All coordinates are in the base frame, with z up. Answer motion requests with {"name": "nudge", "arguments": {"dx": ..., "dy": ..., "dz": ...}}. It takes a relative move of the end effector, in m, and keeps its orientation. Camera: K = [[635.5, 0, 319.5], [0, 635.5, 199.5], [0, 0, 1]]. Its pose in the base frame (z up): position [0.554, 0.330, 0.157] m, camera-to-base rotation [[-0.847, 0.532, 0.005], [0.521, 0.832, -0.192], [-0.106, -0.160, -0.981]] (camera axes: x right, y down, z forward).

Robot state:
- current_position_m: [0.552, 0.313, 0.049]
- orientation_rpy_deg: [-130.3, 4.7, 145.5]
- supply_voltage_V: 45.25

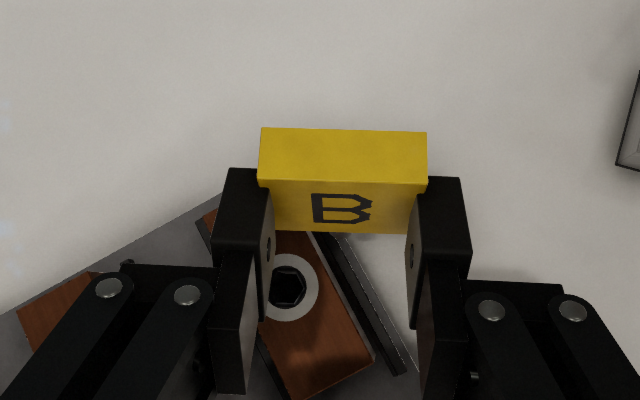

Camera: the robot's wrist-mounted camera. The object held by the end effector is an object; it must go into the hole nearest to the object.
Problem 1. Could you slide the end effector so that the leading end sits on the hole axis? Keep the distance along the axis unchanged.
{"name": "nudge", "arguments": {"dx": 0.016, "dy": 0.004, "dz": 0.000}}
